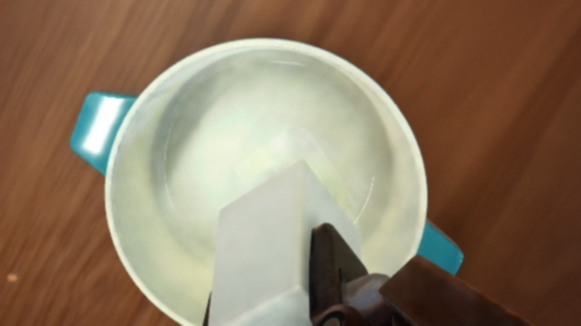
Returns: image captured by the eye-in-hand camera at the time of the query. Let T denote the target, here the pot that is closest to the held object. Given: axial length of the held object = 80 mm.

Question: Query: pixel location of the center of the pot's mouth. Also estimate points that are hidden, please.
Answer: x=261, y=203

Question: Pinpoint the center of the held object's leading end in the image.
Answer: x=289, y=221

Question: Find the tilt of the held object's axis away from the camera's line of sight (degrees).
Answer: 33°

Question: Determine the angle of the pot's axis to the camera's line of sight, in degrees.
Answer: 18°

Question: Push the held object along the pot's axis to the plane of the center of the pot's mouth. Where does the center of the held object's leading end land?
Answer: x=290, y=203

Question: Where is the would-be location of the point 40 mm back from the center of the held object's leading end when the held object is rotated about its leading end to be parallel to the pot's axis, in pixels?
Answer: x=287, y=271

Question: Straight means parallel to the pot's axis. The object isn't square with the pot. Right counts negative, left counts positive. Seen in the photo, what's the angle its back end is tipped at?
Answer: -2°

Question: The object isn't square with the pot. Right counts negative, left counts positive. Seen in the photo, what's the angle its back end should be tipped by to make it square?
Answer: 2°

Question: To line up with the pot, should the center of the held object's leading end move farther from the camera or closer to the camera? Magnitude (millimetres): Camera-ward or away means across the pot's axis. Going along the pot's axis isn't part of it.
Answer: Farther, 1.6 mm

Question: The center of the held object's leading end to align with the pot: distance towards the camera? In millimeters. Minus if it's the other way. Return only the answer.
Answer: -1.6

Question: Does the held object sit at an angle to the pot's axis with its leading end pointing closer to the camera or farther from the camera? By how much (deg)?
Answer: Closer, 13°

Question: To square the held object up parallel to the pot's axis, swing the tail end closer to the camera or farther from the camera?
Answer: Closer

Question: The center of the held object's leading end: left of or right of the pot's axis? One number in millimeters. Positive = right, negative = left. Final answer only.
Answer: 11.2

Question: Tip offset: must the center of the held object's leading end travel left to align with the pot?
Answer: Yes
